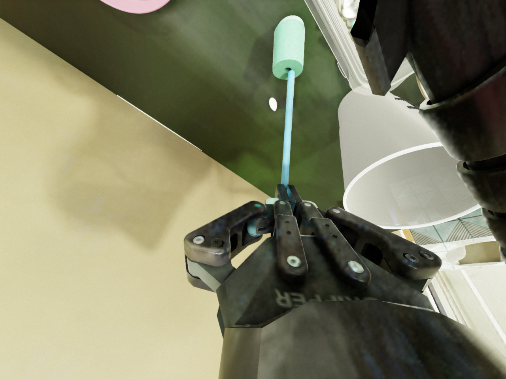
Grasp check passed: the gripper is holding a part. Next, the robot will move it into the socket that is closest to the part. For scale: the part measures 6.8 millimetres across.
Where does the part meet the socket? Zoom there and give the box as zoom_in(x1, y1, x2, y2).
zoom_in(240, 30, 340, 130)
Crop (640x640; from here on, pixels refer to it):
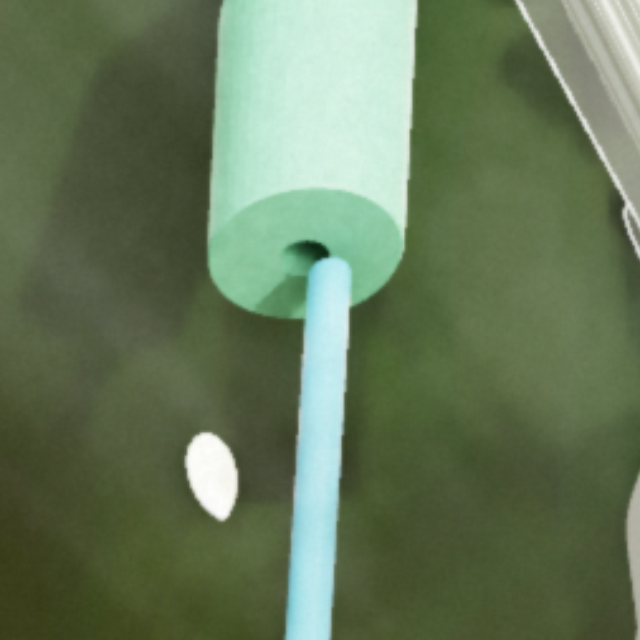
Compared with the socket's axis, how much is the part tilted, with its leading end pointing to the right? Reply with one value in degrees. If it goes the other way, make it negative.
1
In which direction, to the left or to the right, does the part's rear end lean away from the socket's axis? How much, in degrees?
1° left
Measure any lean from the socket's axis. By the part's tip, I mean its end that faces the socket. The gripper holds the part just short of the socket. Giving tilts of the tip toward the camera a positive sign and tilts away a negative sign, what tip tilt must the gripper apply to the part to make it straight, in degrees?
+6°
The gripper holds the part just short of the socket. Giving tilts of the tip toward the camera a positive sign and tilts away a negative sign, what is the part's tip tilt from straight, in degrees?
-6°
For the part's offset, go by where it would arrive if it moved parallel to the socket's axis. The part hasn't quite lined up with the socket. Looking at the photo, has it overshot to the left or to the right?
It has overshot to the right.
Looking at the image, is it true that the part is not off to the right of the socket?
No
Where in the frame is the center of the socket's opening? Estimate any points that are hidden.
(303, 258)
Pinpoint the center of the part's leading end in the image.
(330, 269)
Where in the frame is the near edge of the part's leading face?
(331, 253)
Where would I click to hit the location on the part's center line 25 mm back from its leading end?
(321, 415)
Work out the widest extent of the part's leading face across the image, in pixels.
44
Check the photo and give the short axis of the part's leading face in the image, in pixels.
32
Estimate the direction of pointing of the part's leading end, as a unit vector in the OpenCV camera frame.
[0.08, -0.99, 0.10]
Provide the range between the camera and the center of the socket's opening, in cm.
22.1 cm
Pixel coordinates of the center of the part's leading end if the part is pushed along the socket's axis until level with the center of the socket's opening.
(330, 256)
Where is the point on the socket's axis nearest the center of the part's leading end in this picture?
(303, 271)
